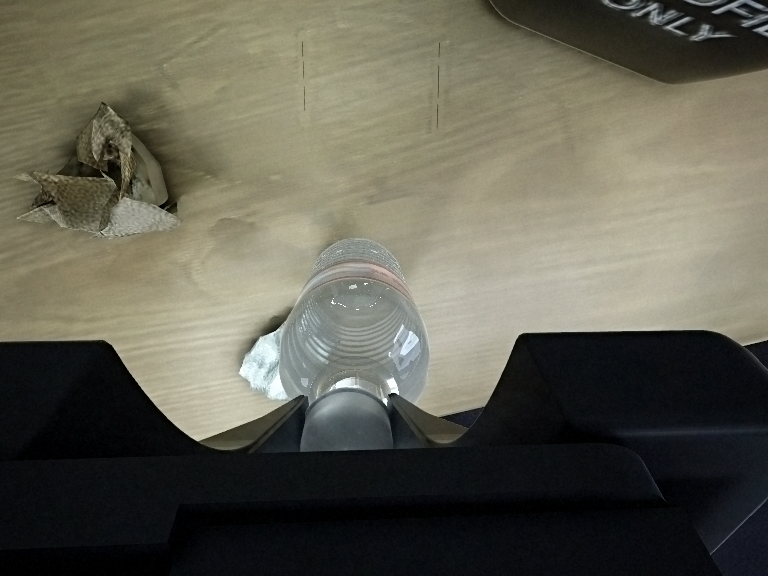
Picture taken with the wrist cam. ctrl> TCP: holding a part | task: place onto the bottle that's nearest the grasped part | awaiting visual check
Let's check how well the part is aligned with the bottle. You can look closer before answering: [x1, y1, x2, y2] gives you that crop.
[270, 330, 440, 500]
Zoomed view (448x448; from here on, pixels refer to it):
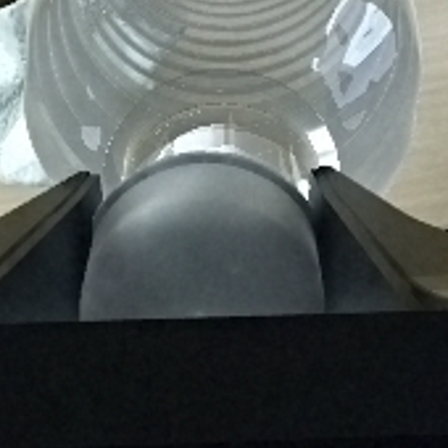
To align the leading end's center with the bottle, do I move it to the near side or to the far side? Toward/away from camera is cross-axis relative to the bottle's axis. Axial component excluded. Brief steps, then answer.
Leading end at (205, 267), bottle at (220, 227)
Gap along the axis ≈ 4.7 mm
Pushed straight on, it lands at (206, 245)
Its miss has a component of 18.6 px to the far side
Scale that way ≈ 7.5 px/mm
Offset = 18.6 / 7.5 = 2.5 mm
=> near side
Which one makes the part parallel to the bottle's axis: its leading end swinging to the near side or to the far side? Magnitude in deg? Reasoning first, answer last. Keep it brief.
Leading end at (205, 267)
10 mm back along its center line: (203, 311)
If it were straight, that would be at (202, 318)
The difference has a component of 7.1 px to the near side
At about 8.17 px/mm, that's 7.1 / 8.17 = 0.9 mm
Its tail end leans asin(0.9 / 10) = 5° that way, so its leading end points to the far side
=> near side, 5 deg
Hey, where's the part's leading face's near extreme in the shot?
(208, 149)
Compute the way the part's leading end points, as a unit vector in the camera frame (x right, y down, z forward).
[-0.06, -0.16, 0.99]
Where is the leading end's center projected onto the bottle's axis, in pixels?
(220, 248)
